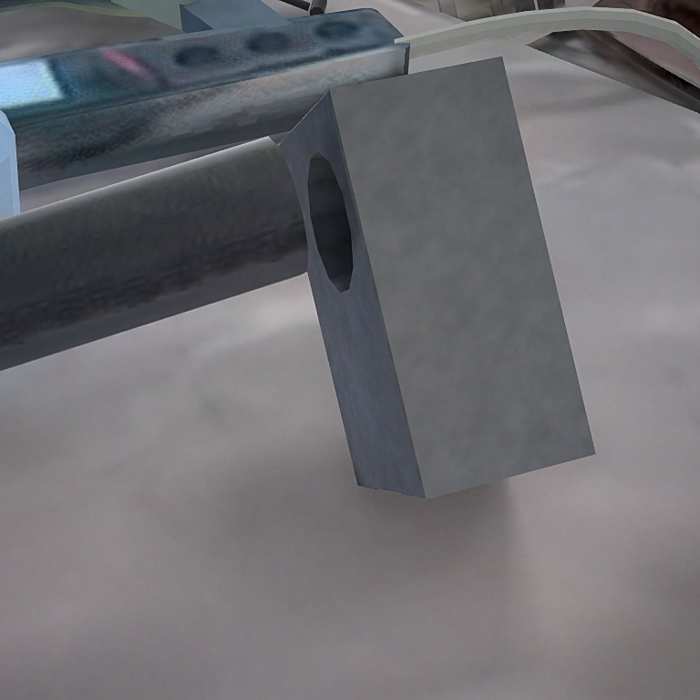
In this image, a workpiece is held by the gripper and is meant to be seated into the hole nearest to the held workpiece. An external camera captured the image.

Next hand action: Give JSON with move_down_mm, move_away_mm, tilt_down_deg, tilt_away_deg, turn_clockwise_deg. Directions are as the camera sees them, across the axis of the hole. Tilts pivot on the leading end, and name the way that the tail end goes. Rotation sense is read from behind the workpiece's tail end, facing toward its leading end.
{"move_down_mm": 6.3, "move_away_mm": 17.7, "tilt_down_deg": -5, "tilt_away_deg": 0, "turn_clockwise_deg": 0}

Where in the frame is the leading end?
(286, 206)

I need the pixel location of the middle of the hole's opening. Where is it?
(329, 223)

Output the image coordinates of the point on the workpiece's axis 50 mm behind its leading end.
(87, 268)

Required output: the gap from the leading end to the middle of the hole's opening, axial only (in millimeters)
13.8 mm

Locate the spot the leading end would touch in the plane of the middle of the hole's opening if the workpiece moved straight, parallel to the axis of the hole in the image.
(340, 194)
